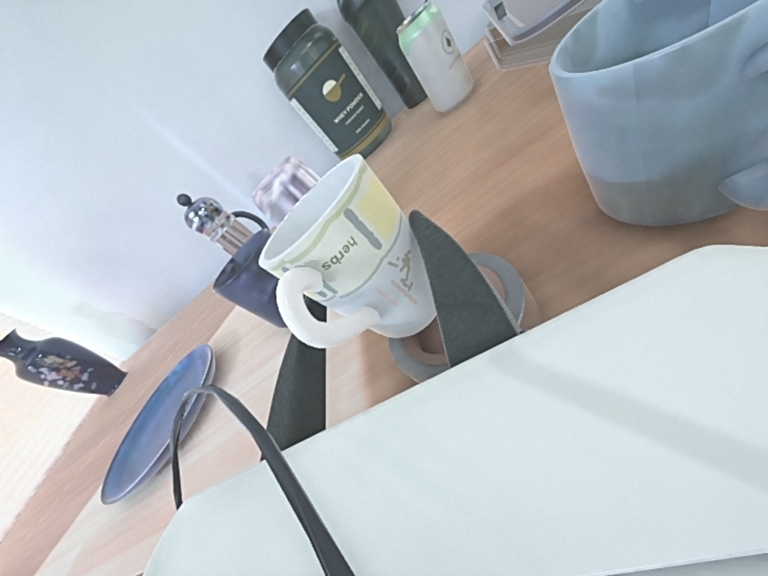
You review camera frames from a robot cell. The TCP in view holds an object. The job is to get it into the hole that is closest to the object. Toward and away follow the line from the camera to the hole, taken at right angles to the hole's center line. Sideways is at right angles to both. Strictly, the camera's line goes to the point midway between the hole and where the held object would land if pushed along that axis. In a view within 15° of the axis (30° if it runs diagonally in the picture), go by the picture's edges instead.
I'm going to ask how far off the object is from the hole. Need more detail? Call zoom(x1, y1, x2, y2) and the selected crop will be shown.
zoom(220, 150, 550, 480)
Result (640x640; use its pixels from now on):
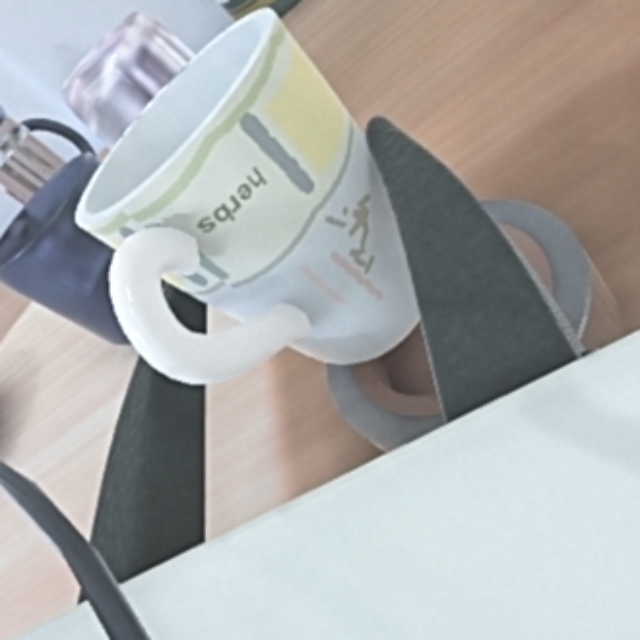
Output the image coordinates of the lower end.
(374, 301)
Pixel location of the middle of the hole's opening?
(439, 310)
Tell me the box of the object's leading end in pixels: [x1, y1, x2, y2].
[320, 244, 436, 365]
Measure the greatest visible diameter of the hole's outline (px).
188 px
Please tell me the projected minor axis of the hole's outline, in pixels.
135 px
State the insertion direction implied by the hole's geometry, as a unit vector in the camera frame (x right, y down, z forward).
[0.61, 0.57, 0.55]
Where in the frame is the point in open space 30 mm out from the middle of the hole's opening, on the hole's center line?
(385, 253)
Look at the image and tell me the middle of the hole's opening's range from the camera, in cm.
17.9 cm
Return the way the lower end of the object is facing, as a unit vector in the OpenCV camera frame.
[0.64, 0.57, 0.51]
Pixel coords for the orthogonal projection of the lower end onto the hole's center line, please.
(432, 302)
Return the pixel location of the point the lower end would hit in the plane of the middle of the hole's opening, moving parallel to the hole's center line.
(382, 308)
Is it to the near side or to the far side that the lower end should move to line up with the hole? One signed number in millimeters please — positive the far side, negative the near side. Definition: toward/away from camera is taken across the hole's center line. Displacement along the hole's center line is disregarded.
-19.2
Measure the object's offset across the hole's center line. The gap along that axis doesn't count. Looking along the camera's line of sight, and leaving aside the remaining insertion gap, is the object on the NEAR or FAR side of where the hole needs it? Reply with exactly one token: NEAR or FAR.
FAR
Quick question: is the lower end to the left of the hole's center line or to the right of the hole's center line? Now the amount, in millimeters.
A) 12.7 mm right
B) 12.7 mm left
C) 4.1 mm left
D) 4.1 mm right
B
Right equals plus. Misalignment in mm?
-12.7 mm
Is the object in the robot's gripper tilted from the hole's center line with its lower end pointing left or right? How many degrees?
right, 1°
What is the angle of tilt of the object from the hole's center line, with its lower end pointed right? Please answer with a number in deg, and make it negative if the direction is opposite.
1
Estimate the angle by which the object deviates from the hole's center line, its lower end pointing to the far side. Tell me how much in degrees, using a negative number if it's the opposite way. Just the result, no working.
-2
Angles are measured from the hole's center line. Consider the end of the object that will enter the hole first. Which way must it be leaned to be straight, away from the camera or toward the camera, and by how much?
Away from the camera, 2°
